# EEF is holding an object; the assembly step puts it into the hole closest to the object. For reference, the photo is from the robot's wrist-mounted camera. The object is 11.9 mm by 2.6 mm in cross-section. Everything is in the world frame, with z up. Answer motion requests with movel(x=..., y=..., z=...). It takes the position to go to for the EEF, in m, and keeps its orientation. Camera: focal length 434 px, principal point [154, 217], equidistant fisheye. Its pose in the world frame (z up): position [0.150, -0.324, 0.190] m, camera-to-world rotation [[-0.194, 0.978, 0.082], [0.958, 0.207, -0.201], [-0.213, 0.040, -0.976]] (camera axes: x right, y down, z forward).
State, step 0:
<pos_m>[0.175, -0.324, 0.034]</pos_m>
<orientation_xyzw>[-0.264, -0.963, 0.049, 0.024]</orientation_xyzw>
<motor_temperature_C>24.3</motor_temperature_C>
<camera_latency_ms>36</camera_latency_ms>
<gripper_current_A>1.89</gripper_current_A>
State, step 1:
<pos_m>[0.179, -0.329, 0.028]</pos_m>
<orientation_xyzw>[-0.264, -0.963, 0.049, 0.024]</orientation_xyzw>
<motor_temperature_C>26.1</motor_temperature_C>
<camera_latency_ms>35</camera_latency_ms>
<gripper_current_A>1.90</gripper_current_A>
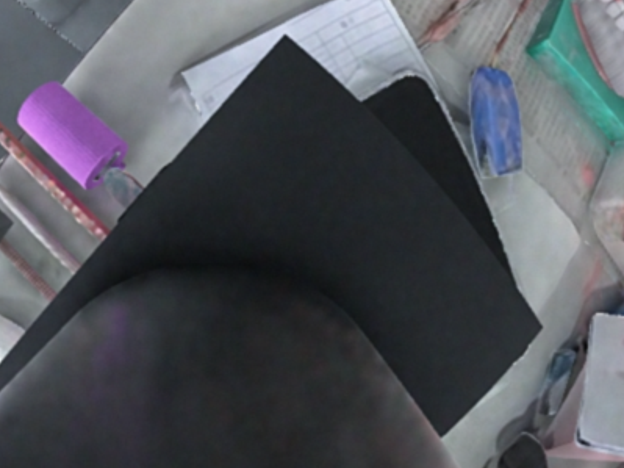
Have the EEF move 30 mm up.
movel(x=0.179, y=-0.329, z=0.058)
